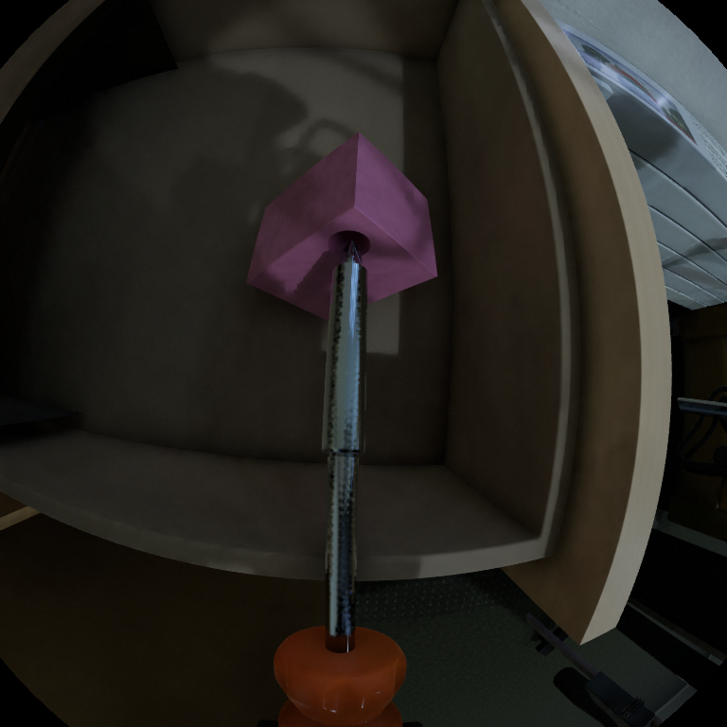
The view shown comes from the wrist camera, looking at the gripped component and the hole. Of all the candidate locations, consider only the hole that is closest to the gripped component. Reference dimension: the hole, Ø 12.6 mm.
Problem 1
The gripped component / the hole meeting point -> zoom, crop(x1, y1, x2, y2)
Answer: crop(270, 190, 420, 340)
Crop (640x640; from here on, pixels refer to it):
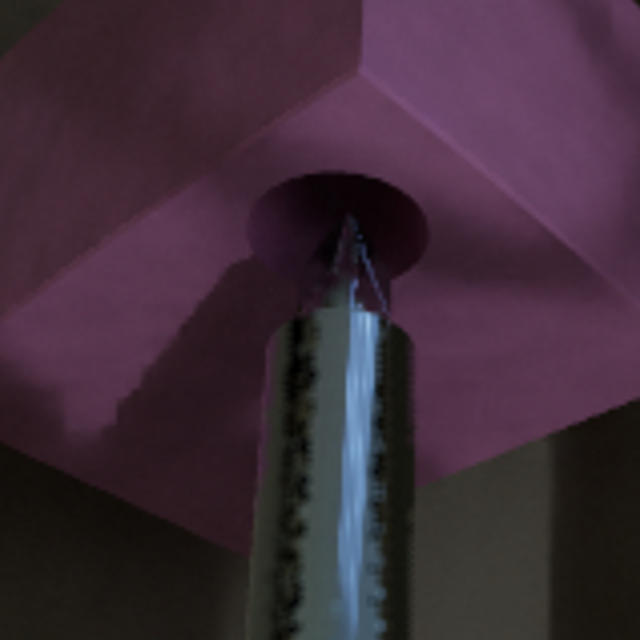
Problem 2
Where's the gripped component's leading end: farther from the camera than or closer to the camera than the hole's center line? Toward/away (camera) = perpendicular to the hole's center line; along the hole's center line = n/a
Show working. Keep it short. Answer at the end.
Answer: Leading end at [348, 218], hole at [337, 233]
Gap along the axis ≈ 0.3 mm
Pushed straight in, it lands at [349, 214]
Its miss has a component of 19.6 px closer to the camera
Scale that way ≈ 9.48 px/mm
Offset = 19.6 / 9.48 = 2.1 mm
Answer: Closer
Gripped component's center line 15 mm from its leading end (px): [339, 400]
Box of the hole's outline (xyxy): [245, 172, 429, 289]
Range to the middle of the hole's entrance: 9.6 cm
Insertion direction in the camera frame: [0.02, -0.94, 0.33]
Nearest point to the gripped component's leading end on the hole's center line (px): [337, 237]
